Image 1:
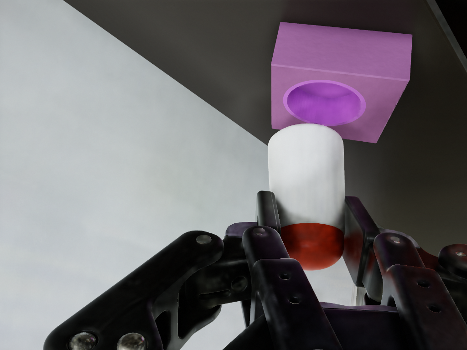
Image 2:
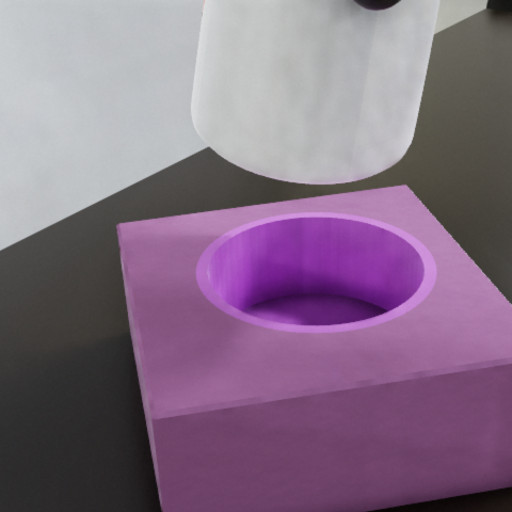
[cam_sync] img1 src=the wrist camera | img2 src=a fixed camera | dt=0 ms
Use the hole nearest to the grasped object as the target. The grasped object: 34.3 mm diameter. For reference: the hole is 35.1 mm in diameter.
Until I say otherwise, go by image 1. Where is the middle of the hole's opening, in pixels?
[323, 104]
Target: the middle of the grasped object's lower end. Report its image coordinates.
[304, 143]
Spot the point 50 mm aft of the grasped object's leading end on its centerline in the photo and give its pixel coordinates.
[308, 246]
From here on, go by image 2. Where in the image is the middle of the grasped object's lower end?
[299, 129]
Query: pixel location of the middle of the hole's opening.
[314, 265]
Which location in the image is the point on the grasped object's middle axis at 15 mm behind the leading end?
[314, 38]
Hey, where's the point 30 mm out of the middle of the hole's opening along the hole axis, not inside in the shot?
[314, 88]
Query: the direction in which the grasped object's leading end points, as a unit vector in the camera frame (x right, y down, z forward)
[-0.07, 0.75, 0.65]
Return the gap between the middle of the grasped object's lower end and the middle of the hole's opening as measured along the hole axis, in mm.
22 mm
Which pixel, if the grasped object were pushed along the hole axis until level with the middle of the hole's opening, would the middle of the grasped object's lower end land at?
[300, 250]
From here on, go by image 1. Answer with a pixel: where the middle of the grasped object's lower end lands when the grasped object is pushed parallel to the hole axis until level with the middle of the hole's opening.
[311, 104]
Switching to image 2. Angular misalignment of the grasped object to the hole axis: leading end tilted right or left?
Left
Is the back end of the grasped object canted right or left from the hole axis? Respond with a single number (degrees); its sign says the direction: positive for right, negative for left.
9
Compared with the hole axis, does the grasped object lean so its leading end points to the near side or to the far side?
Far side
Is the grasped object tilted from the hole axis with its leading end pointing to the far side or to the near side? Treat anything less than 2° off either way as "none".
Far side
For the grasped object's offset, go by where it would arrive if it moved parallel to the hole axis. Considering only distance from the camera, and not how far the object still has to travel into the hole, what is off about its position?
It is too far from the camera
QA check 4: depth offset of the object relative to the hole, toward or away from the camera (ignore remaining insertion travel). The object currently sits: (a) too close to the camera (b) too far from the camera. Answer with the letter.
b
